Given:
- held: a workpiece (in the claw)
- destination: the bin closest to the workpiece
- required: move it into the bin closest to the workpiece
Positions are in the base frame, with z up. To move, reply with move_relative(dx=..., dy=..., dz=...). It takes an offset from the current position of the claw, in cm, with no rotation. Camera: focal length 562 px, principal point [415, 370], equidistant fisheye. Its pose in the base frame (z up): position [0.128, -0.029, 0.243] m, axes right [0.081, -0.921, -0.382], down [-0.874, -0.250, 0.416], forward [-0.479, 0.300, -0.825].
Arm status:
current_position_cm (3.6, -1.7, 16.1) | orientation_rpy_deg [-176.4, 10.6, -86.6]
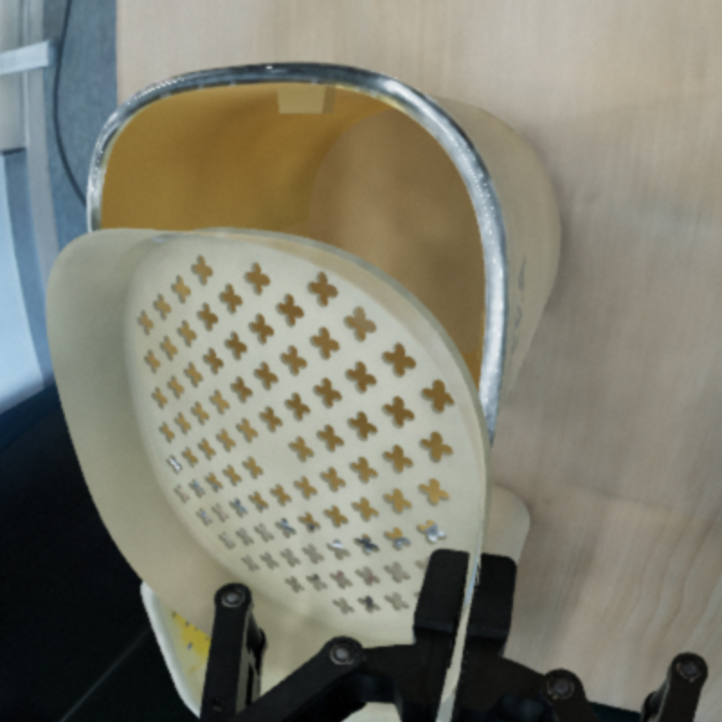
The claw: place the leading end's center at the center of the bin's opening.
move_relative(dx=2.7, dy=1.8, dz=-1.3)
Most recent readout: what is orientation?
[-176.4, 10.6, -86.6]
